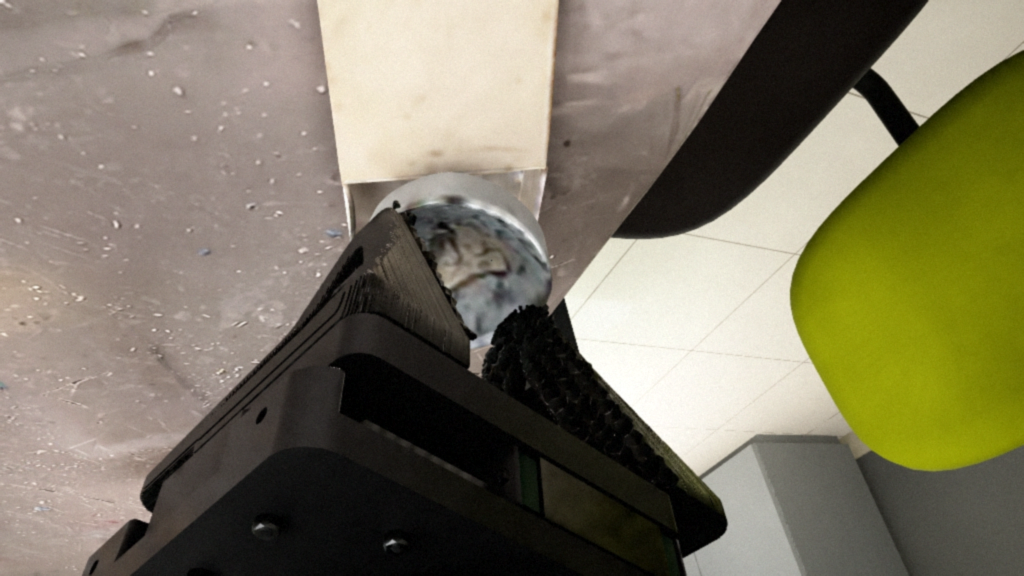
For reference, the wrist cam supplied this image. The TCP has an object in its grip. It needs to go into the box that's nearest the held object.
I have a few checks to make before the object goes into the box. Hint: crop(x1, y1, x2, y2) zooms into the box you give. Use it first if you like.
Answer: crop(190, 0, 630, 440)
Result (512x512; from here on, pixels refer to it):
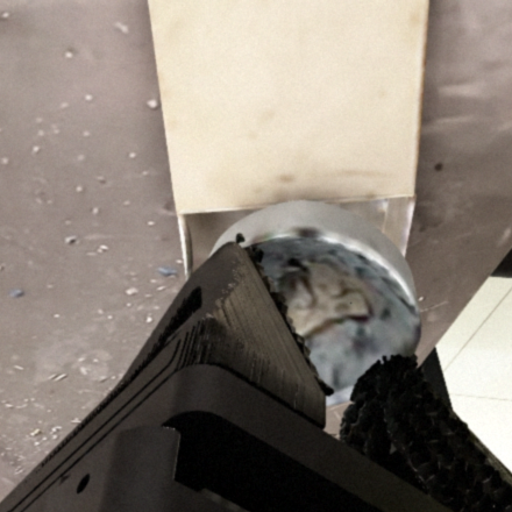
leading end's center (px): (314,287)
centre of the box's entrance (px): (296,278)
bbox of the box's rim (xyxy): [183, 196, 409, 349]
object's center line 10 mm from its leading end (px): (310,317)
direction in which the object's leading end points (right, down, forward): [0.04, -0.71, 0.71]
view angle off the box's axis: 51°
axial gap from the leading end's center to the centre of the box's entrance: 10.2 mm
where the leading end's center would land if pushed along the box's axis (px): (308,253)
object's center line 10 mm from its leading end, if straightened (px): (321,322)
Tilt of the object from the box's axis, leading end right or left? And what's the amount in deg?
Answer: right, 12°
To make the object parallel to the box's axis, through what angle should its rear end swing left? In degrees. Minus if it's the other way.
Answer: -12
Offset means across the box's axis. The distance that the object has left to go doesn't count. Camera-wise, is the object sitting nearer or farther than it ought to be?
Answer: nearer
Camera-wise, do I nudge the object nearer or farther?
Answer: farther
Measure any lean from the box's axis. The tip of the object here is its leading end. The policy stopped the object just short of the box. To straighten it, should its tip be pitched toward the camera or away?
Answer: Its tip should be pitched toward the camera.
